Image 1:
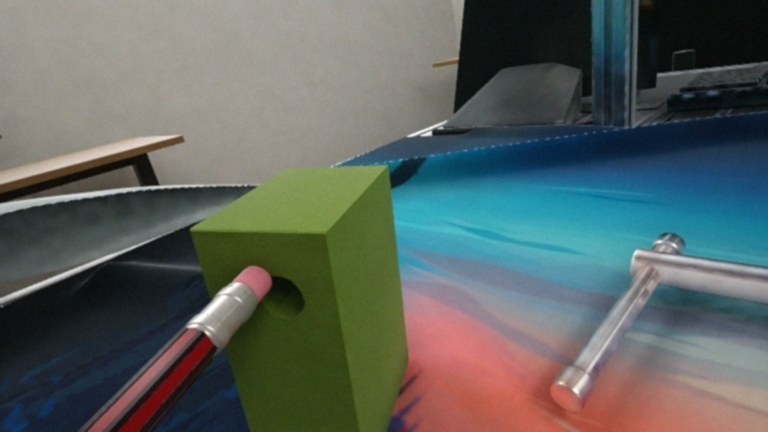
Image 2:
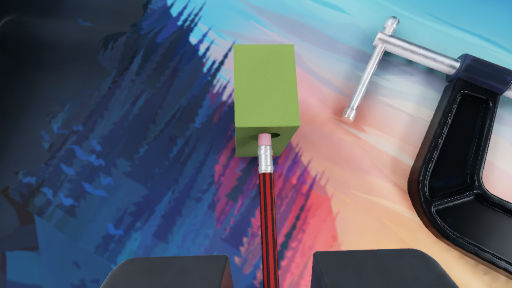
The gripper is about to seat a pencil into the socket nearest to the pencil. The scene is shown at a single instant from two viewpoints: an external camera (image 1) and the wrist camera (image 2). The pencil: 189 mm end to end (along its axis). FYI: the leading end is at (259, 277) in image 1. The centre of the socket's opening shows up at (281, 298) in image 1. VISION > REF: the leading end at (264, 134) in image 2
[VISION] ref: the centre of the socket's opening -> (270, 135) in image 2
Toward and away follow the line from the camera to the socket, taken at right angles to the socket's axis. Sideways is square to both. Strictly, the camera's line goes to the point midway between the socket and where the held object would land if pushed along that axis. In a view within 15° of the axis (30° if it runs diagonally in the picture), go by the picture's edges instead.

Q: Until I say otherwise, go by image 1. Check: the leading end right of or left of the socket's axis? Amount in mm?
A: left, 6.9 mm

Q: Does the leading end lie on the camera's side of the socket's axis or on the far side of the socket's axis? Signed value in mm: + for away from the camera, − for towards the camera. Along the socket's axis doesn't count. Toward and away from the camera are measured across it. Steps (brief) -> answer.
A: Image 1: leading end at (259, 277), socket at (281, 298)
Image 2: leading end at (264, 134), socket at (270, 135)
Let g be the gap along the axis, d the offset away from image 1's camera, and s the offset to the right in image 1
s ≈ -6.9 mm
In image 1 it looks -0.3 mm out along the axis: 0.7 g + 0.71 d + 0.03 s = -0.3
In image 2 it looks -0.9 mm out along the axis: 0.96 g + 0.16 d + 0.23 s = -0.9
Solving: g = 0.9 mm, d = -1.0 mm
Final answer: -1.0

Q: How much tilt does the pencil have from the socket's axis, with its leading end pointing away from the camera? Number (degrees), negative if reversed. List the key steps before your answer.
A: If it were straight, the pencil would be seen about 45° from end-on
It's seen about 46° from end-on
Its rear end leans 46 - 45 = 1° away from the camera, so its leading end points towards the camera
Final answer: -1
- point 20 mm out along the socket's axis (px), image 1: (231, 356)
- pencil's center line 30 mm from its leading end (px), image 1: (168, 376)
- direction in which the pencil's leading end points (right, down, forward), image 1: [0.26, -0.43, 0.86]
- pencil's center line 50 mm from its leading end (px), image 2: (268, 226)
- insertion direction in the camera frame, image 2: [-0.04, -0.97, 0.25]
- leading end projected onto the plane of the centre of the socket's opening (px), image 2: (264, 132)
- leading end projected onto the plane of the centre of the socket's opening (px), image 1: (261, 275)

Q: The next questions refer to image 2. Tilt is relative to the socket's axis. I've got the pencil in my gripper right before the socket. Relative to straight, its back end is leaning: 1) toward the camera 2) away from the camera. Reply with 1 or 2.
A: 2

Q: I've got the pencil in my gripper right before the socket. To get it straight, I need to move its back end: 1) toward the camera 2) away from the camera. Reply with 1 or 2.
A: 1
